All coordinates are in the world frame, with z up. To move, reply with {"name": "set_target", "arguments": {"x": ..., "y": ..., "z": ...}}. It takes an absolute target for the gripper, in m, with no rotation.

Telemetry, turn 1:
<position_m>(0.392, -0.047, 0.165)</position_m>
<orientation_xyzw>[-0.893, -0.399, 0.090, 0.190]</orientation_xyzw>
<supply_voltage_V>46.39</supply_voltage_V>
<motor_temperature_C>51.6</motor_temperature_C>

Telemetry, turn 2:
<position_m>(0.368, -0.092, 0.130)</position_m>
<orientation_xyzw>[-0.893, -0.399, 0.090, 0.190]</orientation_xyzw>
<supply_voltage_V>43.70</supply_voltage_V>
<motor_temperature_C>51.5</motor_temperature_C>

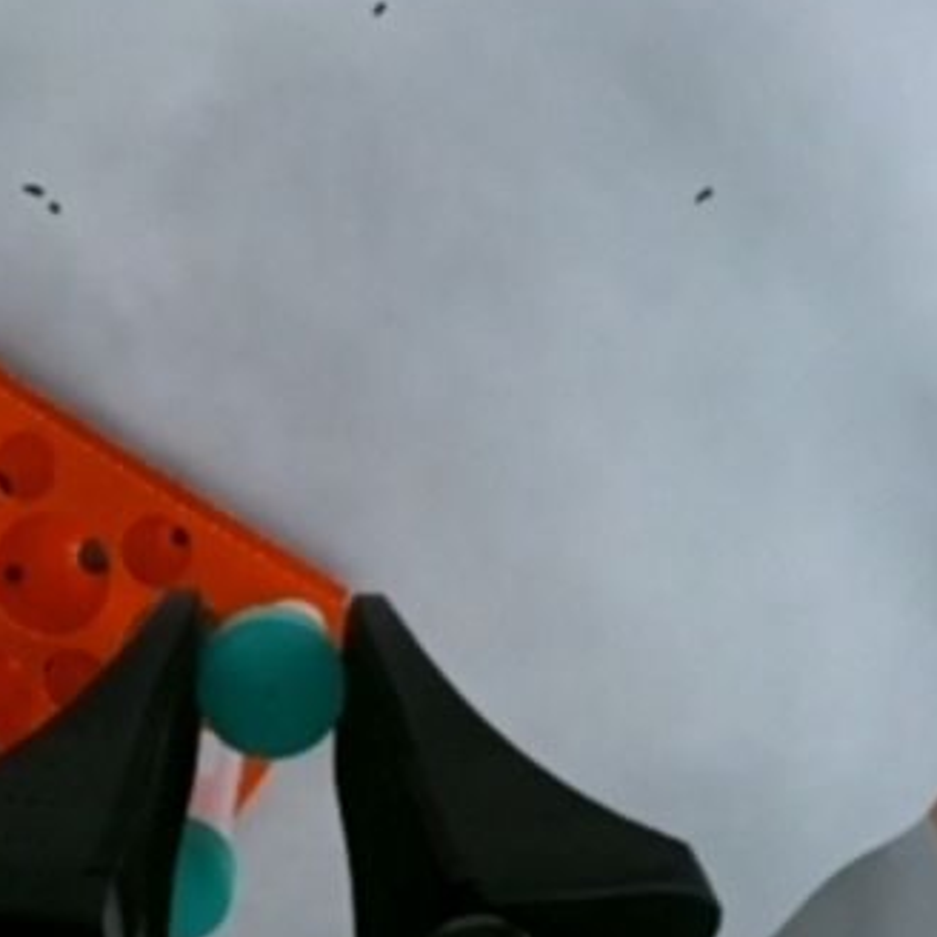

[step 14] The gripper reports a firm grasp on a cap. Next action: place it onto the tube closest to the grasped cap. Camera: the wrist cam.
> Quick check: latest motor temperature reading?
51.5 C
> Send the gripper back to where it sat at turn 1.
{"name": "set_target", "arguments": {"x": 0.392, "y": -0.047, "z": 0.165}}
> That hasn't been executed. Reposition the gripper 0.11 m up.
{"name": "set_target", "arguments": {"x": 0.368, "y": -0.092, "z": 0.240}}
